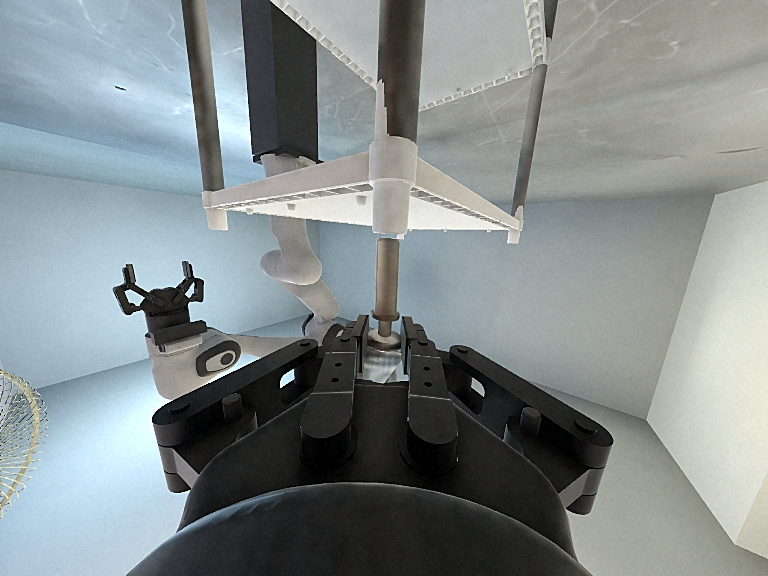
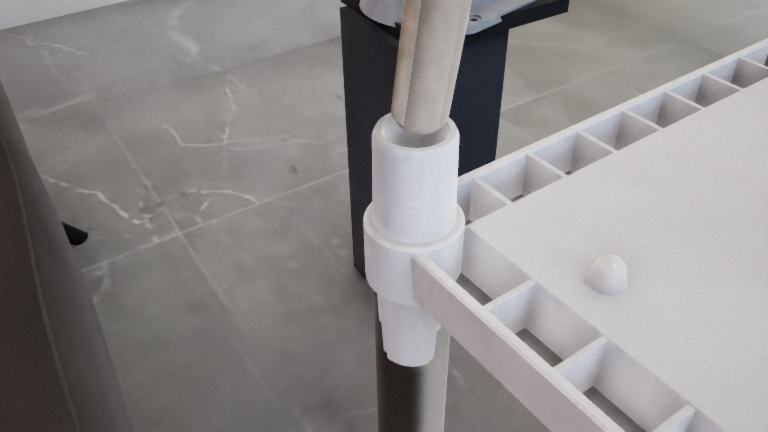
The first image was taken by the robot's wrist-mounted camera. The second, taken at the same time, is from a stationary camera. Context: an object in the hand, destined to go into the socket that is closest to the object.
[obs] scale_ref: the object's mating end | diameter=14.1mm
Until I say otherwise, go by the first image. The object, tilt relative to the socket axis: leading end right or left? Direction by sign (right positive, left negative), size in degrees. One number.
+2
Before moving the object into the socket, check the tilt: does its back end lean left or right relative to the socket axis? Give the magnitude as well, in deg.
2 degrees left
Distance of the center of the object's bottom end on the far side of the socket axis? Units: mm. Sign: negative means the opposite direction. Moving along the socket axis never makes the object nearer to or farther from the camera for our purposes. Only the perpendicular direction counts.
+0.3
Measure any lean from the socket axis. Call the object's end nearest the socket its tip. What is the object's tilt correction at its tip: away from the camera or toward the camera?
The tip needs 6° away from the camera.
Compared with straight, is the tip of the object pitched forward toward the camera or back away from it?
The tip is pitched forward toward the camera.
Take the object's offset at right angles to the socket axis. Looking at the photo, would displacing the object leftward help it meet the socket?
No
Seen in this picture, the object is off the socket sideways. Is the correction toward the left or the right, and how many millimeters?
Toward the right, 0.7 mm
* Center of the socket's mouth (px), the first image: (389, 233)
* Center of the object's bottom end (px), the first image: (388, 237)
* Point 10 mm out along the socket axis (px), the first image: (388, 250)
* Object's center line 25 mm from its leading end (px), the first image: (385, 278)
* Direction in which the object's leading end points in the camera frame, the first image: [0.07, -0.95, -0.31]
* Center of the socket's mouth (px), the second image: (415, 128)
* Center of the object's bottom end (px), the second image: (417, 121)
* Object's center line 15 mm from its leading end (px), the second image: (425, 62)
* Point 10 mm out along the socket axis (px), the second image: (416, 89)
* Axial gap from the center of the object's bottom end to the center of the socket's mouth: 2.2 mm
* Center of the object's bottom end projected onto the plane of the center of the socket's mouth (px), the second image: (416, 130)
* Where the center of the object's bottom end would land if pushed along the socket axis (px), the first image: (388, 233)
